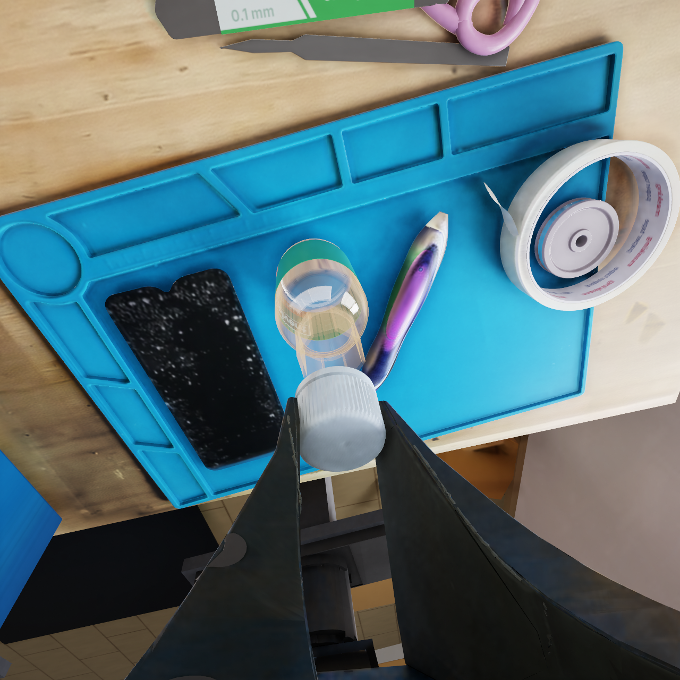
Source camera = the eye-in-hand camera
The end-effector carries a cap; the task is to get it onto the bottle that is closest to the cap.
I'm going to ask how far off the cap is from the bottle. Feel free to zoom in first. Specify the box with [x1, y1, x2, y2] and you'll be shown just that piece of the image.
[220, 260, 420, 460]
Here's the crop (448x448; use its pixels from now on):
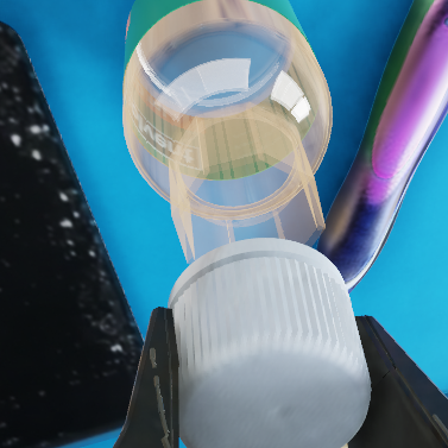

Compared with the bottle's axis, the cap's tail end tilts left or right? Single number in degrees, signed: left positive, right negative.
+2

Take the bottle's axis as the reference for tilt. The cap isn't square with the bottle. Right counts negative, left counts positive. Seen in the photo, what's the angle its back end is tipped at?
2°

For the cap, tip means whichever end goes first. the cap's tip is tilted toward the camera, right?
yes

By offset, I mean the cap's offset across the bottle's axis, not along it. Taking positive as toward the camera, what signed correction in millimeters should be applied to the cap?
+15.5 mm

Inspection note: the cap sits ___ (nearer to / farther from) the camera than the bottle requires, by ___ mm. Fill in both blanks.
Farther from, 15.5 mm
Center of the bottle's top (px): [249, 221]
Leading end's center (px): [258, 308]
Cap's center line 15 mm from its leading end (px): [267, 373]
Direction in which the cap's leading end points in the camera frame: [-0.11, -0.56, 0.82]
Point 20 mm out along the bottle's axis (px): [264, 292]
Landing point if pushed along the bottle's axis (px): [255, 294]
